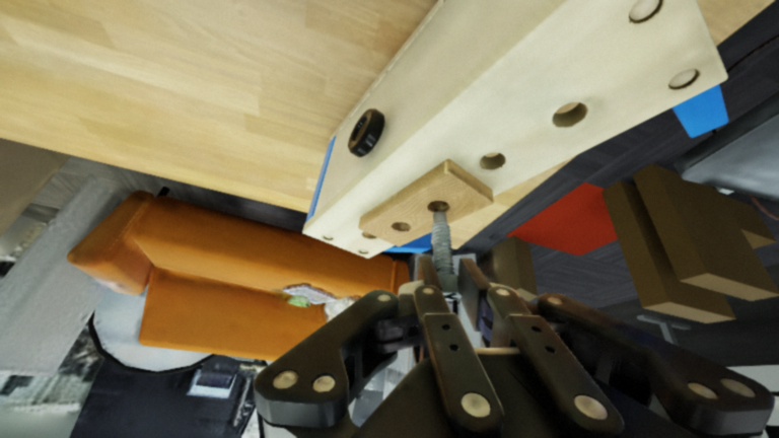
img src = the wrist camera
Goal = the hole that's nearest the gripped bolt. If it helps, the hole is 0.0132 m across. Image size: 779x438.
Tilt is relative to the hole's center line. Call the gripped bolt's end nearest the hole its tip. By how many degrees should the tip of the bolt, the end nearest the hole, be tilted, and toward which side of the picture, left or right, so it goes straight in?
4.7° to the right

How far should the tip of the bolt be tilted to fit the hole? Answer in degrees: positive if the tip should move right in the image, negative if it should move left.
+4.7°

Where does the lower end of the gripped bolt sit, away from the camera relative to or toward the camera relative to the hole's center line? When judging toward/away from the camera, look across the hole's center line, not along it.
Away

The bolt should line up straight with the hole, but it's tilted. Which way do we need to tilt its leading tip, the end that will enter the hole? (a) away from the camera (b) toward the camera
a
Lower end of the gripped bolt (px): (439, 214)
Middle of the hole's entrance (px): (438, 207)
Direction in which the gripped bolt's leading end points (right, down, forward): [0.02, -0.87, 0.50]
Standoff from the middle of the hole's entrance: 0.0020 m
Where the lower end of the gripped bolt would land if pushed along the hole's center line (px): (439, 211)
